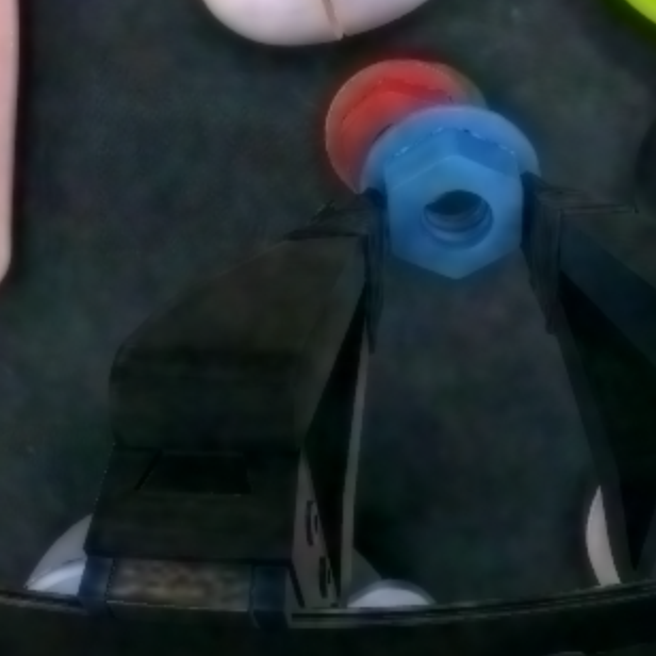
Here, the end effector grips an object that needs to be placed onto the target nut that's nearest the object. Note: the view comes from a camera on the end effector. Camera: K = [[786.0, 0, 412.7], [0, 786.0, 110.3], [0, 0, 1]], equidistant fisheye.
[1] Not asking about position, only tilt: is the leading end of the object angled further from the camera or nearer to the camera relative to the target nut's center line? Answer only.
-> nearer
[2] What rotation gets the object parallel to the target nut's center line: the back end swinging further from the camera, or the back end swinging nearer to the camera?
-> nearer
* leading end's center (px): [450, 182]
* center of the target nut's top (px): [403, 152]
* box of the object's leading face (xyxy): [360, 102, 539, 254]
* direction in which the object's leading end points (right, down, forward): [-0.04, -0.44, 0.89]
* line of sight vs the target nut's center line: 18°
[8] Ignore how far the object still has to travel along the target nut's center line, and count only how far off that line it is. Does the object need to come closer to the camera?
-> Yes.
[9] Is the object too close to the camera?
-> No.
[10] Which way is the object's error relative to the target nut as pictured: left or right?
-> Right
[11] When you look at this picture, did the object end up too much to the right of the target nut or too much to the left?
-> right
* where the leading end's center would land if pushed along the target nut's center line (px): [446, 160]
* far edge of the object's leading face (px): [455, 254]
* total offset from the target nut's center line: 9.0 mm
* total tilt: 11°
